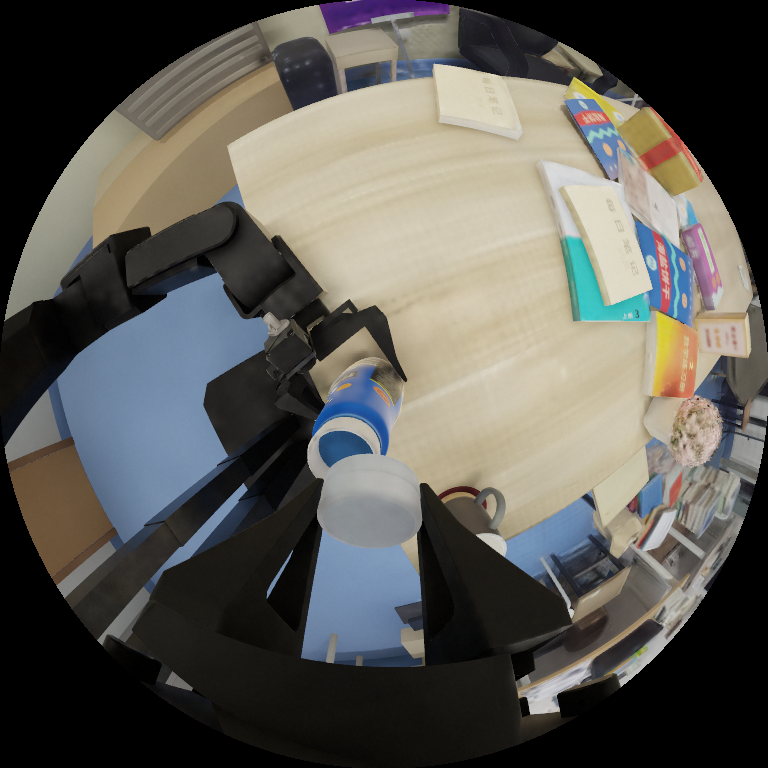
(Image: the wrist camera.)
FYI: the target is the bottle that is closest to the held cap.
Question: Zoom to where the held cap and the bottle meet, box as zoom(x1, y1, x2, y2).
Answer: zoom(270, 390, 480, 600)
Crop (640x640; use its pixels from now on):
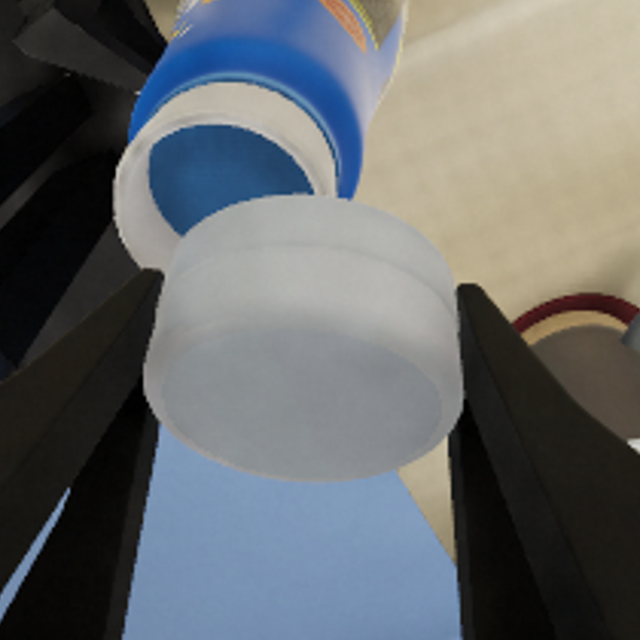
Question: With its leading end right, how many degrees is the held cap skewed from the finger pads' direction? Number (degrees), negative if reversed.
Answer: 0
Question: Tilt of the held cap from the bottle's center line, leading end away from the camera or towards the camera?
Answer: towards
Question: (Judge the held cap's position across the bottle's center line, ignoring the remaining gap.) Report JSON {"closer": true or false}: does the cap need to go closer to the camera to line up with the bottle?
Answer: {"closer": true}
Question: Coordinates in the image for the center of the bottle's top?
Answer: (220, 216)
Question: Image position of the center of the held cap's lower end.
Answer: (310, 298)
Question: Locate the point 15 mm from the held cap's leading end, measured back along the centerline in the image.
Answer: (303, 382)
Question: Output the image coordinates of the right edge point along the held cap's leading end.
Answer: (449, 318)
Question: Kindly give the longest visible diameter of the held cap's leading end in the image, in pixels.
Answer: 289
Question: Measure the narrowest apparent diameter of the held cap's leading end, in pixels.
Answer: 187
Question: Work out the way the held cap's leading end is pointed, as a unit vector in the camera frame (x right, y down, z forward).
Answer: [0.02, -0.44, 0.90]
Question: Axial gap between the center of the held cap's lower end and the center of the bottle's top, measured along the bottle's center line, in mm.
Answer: 11.6 mm
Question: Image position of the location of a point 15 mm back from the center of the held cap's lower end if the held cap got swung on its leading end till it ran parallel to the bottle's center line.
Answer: (304, 357)
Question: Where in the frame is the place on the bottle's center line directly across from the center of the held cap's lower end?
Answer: (207, 250)
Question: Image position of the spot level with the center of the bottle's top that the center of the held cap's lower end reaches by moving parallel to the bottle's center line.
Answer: (314, 260)
